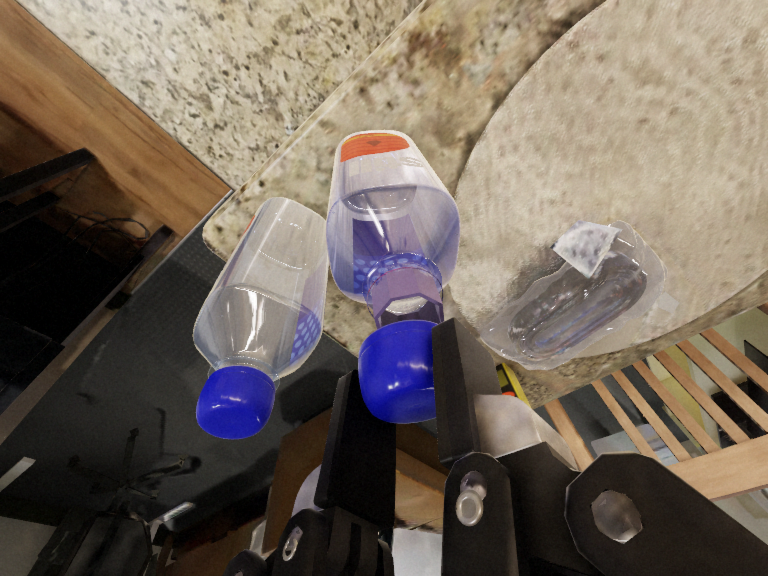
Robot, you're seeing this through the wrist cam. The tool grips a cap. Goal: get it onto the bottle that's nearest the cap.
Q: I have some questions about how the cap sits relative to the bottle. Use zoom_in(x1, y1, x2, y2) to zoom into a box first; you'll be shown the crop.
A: zoom_in(320, 270, 500, 450)
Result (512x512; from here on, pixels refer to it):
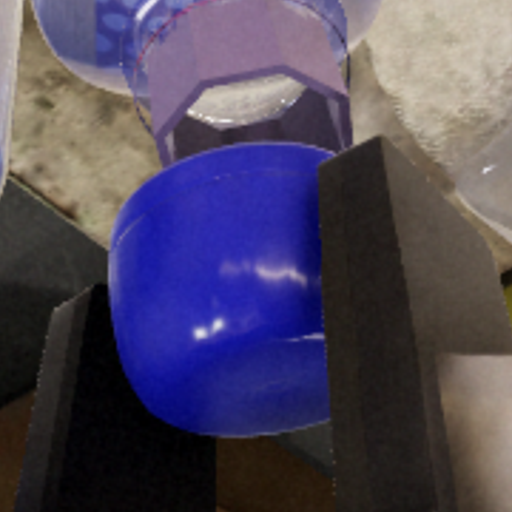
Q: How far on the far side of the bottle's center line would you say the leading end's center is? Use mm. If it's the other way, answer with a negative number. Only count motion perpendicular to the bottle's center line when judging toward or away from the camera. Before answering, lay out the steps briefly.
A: Leading end at (243, 218), bottle at (256, 146)
Gap along the axis ≈ 12.4 mm
Pushed straight on, it lands at (229, 146)
Its miss has a component of 5.7 px nearer to the camera
Scale that way ≈ 5.75 px/mm
Offset = 5.7 / 5.75 = 1.0 mm
So: -1.0
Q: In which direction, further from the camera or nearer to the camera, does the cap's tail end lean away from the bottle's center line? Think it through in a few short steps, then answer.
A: If it were straight, the cap would be seen about 48° from end-on
It's seen about 58° from end-on
Its tail end leans 58 - 48 = 10° further from the camera, so its leading end points nearer to the camera
So: further
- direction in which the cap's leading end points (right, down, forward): [-0.12, -0.73, 0.68]
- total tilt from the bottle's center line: 11°
